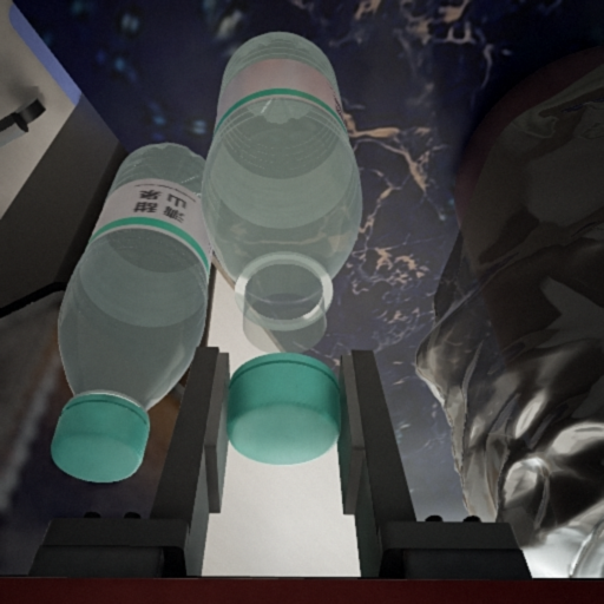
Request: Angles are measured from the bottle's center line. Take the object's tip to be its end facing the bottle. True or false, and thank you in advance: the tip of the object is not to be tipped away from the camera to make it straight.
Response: False
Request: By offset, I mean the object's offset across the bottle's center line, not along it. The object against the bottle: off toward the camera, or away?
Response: away
